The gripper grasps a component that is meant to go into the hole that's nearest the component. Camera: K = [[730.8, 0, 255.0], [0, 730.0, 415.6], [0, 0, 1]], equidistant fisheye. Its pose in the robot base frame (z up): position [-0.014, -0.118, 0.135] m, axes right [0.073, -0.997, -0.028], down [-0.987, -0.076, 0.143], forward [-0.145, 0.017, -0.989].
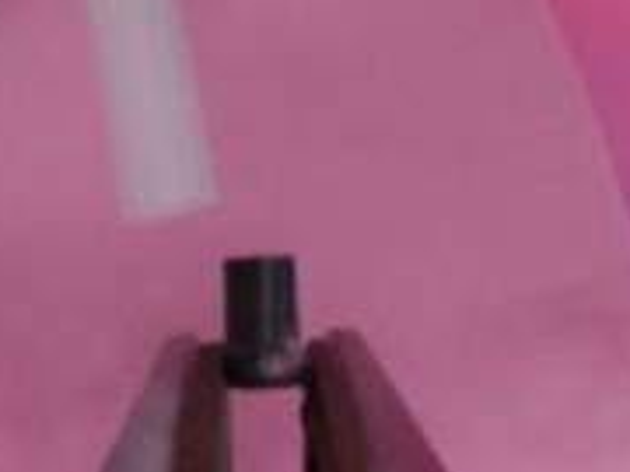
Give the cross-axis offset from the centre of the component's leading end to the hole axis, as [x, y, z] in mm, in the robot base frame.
[-1.9, 7.2, -3.1]

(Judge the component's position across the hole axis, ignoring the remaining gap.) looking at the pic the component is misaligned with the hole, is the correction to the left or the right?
to the left

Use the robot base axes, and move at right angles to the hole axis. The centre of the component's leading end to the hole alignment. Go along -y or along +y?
+y

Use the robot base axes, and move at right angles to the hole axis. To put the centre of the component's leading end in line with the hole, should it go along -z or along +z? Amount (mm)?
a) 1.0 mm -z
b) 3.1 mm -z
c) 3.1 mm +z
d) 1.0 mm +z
b

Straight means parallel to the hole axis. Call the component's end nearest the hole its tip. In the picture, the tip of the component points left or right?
right

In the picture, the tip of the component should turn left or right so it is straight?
left

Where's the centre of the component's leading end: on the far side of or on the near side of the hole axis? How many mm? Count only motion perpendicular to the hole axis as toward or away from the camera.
Unclear from this view: probably between 6.0 mm to the near side and 4.0 mm to the far side. I'd look again from closer, or from another side.

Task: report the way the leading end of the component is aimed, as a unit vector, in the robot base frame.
[0.99, 0.12, 0.01]

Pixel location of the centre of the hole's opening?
(171, 209)

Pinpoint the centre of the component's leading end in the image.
(258, 258)

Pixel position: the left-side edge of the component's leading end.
(220, 260)

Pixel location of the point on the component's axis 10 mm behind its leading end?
(263, 364)

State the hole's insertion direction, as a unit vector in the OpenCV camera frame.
[-0.20, -0.97, -0.16]

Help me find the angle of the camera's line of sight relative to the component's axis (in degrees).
86

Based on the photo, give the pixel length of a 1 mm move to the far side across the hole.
1.5

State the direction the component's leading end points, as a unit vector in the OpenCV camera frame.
[-0.05, -0.99, -0.15]

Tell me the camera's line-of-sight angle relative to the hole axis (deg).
82

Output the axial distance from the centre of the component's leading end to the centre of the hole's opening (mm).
6.8

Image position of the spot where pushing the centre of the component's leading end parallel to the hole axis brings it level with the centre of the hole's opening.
(244, 189)

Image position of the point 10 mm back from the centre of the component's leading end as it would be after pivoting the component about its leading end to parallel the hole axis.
(279, 362)

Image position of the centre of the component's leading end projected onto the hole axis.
(185, 275)
